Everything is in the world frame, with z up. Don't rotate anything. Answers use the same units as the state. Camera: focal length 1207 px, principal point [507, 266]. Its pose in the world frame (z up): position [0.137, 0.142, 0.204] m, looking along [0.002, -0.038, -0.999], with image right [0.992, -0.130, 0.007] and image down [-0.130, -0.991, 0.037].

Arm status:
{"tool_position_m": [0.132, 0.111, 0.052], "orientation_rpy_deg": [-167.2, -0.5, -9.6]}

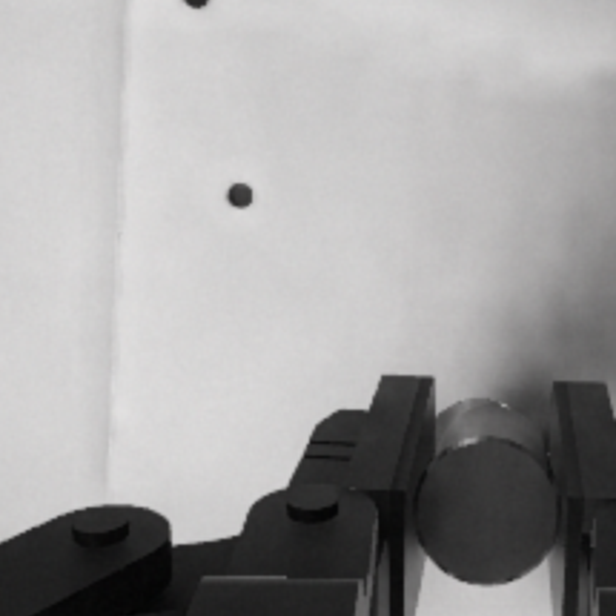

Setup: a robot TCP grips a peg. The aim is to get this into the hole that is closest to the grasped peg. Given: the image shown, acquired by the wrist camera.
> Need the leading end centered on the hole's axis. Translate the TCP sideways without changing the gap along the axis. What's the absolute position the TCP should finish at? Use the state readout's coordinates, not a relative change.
[0.130, 0.111, 0.052]

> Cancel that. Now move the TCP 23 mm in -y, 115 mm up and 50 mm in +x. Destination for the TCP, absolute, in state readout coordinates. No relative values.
[0.182, 0.088, 0.167]
